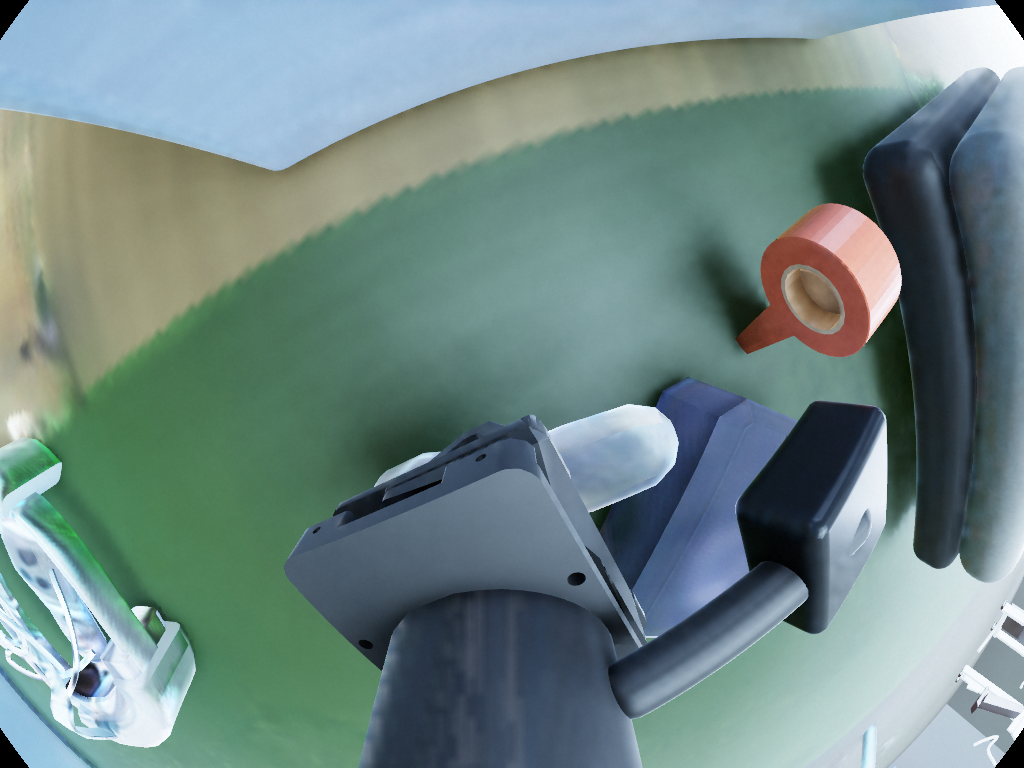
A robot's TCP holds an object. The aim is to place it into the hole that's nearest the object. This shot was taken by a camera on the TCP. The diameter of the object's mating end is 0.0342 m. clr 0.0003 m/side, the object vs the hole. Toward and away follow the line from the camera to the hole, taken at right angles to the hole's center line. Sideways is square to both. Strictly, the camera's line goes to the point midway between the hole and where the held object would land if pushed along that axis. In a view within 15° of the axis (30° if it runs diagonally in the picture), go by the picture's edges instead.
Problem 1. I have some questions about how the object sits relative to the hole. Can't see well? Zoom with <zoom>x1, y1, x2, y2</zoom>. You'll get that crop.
<zoom>500, 210, 870, 580</zoom>
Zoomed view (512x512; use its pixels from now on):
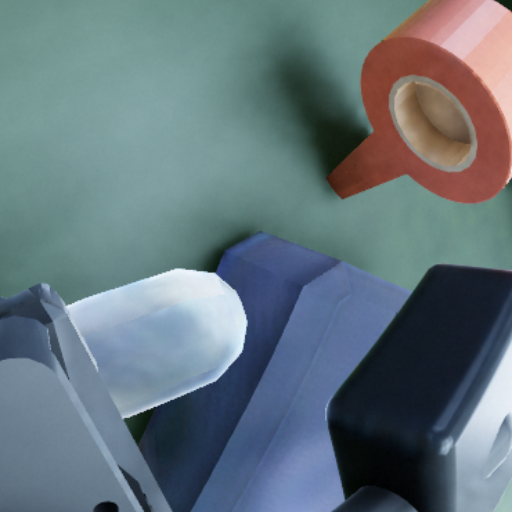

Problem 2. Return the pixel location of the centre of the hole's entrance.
(431, 124)

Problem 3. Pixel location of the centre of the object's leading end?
(240, 307)

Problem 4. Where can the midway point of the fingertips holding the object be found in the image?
(6, 364)

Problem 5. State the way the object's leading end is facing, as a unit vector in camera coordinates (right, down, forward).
[0.91, -0.35, -0.20]

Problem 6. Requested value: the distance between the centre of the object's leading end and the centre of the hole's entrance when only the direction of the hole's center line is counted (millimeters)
101.3 mm

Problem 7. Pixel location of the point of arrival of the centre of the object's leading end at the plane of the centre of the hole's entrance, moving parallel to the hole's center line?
(439, 119)

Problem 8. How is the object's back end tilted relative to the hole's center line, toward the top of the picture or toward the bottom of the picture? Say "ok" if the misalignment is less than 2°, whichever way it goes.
Up

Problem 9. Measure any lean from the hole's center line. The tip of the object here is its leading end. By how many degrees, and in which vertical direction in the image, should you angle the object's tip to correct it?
19° up

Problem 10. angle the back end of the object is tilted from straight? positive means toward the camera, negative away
-8°

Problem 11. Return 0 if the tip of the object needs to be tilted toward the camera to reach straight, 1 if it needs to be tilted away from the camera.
1

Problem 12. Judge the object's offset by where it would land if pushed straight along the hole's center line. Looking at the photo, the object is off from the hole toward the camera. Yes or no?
Yes

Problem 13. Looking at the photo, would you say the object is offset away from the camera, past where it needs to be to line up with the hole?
No
